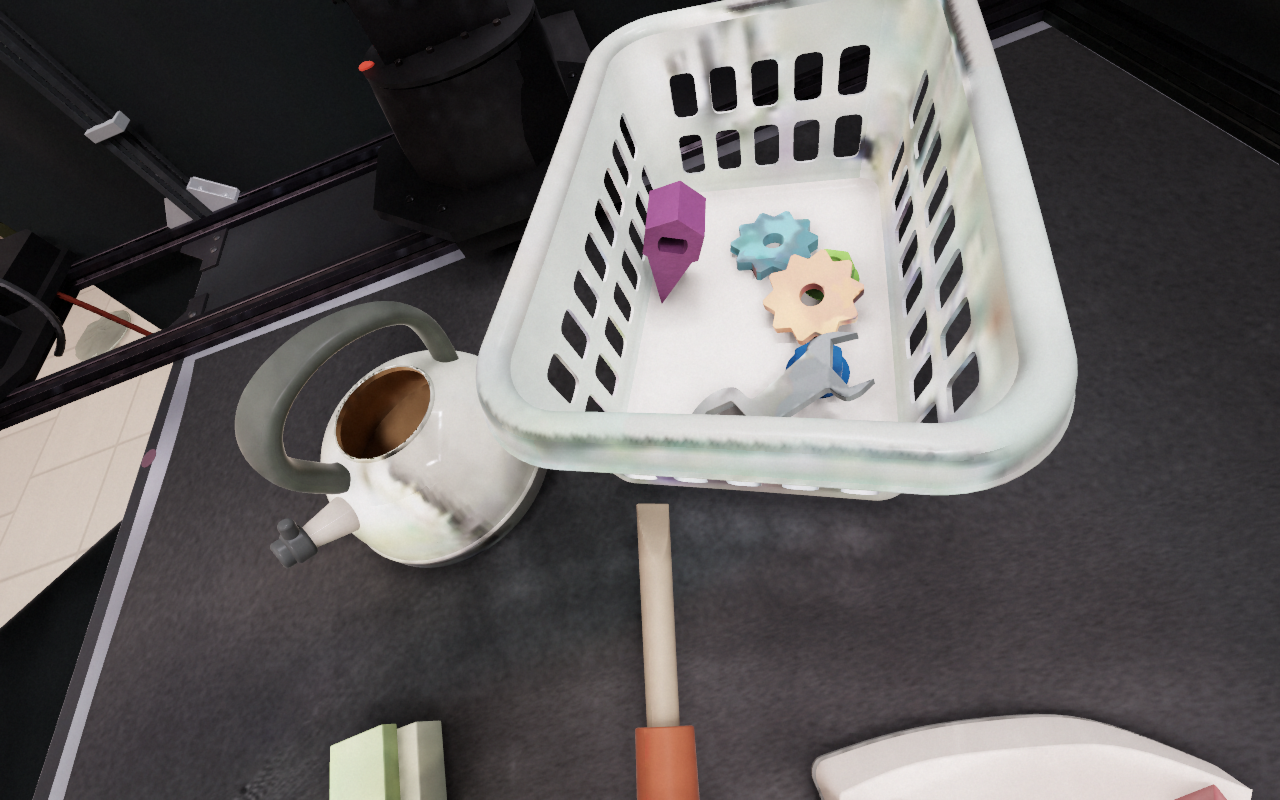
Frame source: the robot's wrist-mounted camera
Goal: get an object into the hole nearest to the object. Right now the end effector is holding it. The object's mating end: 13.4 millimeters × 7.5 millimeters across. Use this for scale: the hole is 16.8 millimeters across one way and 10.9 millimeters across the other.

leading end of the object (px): (652, 504)
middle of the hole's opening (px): (672, 245)
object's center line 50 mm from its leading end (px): (658, 636)
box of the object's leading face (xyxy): [635, 502, 669, 505]
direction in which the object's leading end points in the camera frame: [-0.03, -0.85, 0.53]
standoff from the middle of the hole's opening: 150 mm
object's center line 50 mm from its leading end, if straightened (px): (642, 636)
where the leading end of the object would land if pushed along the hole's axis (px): (672, 242)

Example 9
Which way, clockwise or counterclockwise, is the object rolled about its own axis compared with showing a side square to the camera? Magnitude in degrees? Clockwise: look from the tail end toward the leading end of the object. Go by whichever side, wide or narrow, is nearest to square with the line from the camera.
clockwise, 9 degrees

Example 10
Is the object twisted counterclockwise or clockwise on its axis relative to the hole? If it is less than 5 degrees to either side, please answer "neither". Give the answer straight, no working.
neither

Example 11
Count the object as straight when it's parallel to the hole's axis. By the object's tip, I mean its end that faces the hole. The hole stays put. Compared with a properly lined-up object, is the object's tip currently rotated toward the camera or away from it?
The tip is rotated 3° away from the camera.

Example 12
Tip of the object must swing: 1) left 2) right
2

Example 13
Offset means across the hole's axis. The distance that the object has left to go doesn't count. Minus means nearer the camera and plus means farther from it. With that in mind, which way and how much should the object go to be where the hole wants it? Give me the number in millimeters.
+2 mm

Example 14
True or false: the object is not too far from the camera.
True
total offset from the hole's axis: 2 mm
